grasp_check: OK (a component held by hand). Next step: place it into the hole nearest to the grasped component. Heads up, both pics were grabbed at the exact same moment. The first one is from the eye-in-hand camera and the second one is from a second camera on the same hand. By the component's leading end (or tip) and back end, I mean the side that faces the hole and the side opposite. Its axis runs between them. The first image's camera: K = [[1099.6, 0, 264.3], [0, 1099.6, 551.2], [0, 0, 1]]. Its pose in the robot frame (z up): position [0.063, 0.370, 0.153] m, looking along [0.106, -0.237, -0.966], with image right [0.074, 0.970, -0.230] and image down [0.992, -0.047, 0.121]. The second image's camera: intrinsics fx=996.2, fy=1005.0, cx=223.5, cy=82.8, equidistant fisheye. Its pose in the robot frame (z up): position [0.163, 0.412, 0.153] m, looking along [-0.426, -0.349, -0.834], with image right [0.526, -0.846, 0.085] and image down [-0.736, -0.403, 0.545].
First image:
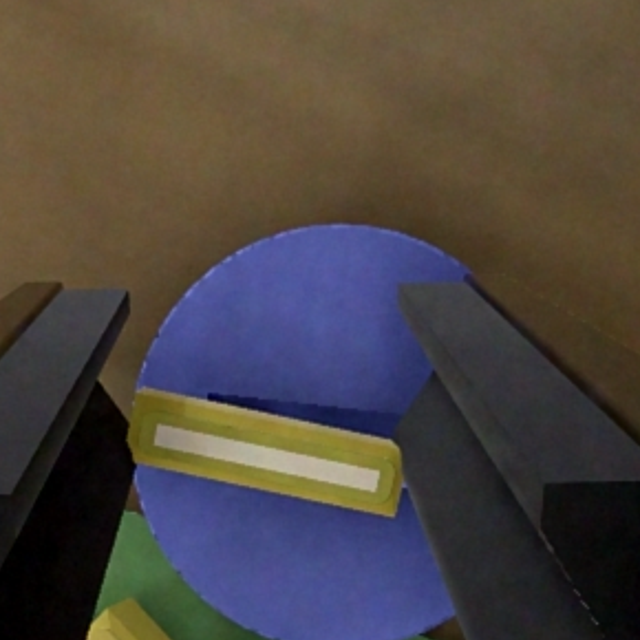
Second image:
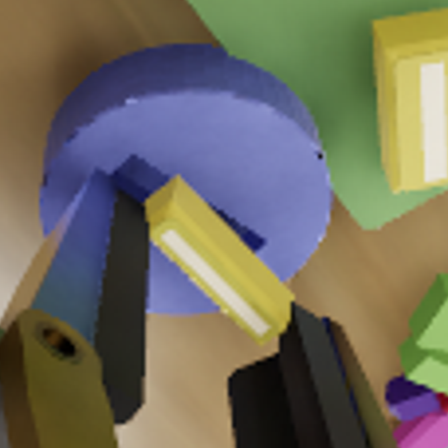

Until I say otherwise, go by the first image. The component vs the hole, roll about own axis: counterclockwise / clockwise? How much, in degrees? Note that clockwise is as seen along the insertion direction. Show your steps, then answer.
Across its leading end, its midline runs from [137, 418] to [392, 473]
Matched to the hole, that would run from [135, 433] to [394, 458]
So it's rolled about 6° clockwise
So: clockwise, 6°
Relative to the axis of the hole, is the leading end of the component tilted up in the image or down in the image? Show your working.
Leading end at [265, 446]
10 mm back along its center line: [267, 456]
If it were straight, that would be at [245, 448]
The difference has a component of 7.6 px down in the image
At about 8.8 px/mm, that's 7.6 / 8.8 = 0.9 mm
Its back end leans asin(0.9 / 10) = 5° that way, so its leading end points up in the image
So: up
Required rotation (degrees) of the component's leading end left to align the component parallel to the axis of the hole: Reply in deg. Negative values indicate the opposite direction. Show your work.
Leading end at [265, 446]
10 mm back along its center line: [267, 456]
If it were straight, that would be at [245, 448]
The difference has a component of 20.7 px right
At about 8.52 px/mm, that's 20.7 / 8.52 = 2.4 mm
Its back end leans asin(2.4 / 10) = 14° that way, so its leading end points left
So: -14
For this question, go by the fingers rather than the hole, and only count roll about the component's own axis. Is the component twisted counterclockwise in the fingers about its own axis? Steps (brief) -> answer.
Across its leading end, its midline runs from [137, 418] to [392, 473]
Square in the fingers, that would run from [135, 448] to [395, 443]
So it's rolled about 13° clockwise
So: no
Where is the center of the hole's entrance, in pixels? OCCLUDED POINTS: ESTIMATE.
[329, 442]
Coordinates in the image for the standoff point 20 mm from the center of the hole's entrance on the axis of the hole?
[298, 447]
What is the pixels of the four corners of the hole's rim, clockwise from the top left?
[207, 392], [466, 421], [457, 494], [200, 462]
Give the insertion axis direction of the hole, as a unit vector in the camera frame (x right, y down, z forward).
[0.23, -0.12, 0.97]
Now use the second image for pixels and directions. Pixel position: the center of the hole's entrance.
[186, 214]
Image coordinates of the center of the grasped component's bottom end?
[221, 249]
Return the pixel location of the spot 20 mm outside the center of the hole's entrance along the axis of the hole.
[193, 292]
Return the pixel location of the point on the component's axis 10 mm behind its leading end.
[217, 278]
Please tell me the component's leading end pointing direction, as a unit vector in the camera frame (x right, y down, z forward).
[0.06, -0.35, 0.93]
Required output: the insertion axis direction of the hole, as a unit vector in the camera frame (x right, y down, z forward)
[-0.09, -0.54, 0.83]
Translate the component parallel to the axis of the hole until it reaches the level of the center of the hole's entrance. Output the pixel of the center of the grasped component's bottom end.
[219, 228]
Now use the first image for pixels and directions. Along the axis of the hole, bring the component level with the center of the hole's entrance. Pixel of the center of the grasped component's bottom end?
[275, 444]
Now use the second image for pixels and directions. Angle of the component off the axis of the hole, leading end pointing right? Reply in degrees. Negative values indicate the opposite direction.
8
